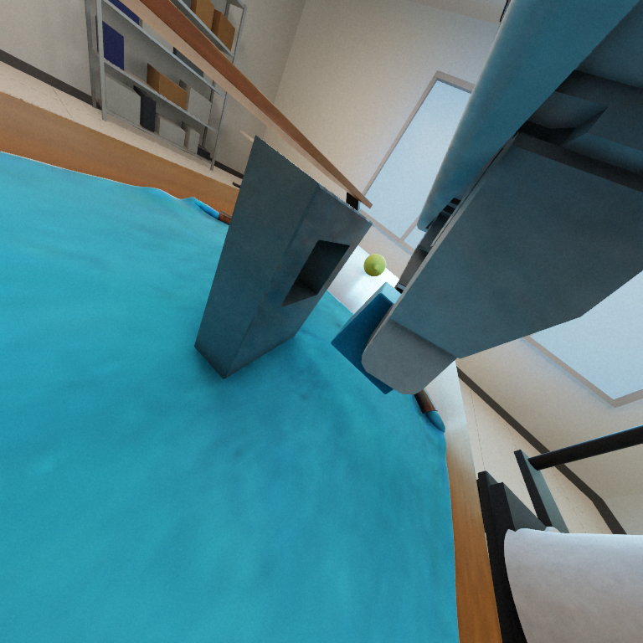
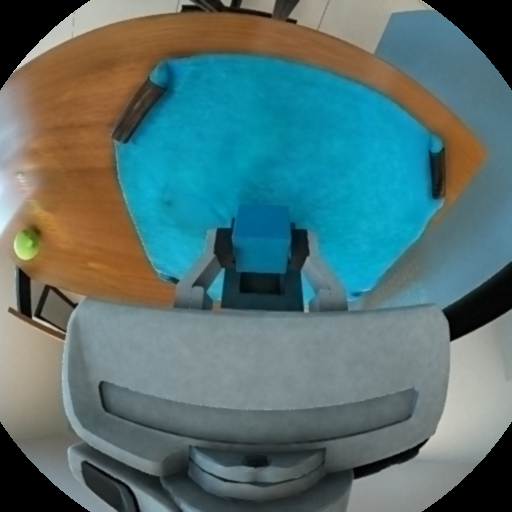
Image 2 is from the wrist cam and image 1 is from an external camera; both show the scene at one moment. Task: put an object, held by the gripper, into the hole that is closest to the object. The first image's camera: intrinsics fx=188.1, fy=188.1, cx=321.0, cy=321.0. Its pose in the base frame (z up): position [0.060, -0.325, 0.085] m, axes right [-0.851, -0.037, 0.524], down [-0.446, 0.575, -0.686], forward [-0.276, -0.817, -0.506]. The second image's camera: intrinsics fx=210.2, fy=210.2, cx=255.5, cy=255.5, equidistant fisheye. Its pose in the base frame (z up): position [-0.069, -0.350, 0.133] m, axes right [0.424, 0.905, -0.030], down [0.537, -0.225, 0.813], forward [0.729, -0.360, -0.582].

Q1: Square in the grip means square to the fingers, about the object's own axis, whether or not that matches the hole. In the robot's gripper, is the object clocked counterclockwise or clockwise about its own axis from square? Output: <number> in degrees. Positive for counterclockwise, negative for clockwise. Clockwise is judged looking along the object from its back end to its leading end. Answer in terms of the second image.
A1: -2
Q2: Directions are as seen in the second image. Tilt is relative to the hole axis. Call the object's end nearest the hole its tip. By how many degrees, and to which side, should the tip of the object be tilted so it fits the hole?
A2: 5° to the left
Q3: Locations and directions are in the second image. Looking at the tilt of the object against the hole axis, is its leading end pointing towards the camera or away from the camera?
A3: Towards
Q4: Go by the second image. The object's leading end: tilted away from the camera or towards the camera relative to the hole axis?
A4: Towards
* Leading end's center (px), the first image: x=360, y=309
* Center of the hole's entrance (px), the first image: x=317, y=274
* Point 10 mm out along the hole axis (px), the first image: x=334, y=289
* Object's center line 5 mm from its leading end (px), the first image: x=368, y=317
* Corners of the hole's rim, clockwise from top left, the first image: x=318, y=239, x=350, y=245, x=317, y=294, x=279, y=307
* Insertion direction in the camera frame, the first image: [-0.72, -0.67, 0.16]
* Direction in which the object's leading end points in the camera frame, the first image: [-0.73, -0.68, 0.06]
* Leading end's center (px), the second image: x=261, y=255
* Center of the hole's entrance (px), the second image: x=262, y=274
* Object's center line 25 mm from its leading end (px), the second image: x=262, y=225
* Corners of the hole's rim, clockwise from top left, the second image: x=241, y=256, x=283, y=258, x=284, y=294, x=238, y=292
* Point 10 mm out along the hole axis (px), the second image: x=263, y=267
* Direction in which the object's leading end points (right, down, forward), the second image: [0.01, 0.63, 0.78]
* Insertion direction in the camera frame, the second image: [-0.07, 0.58, 0.81]
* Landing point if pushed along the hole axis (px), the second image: x=258, y=274
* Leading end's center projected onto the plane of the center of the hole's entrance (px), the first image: x=319, y=274
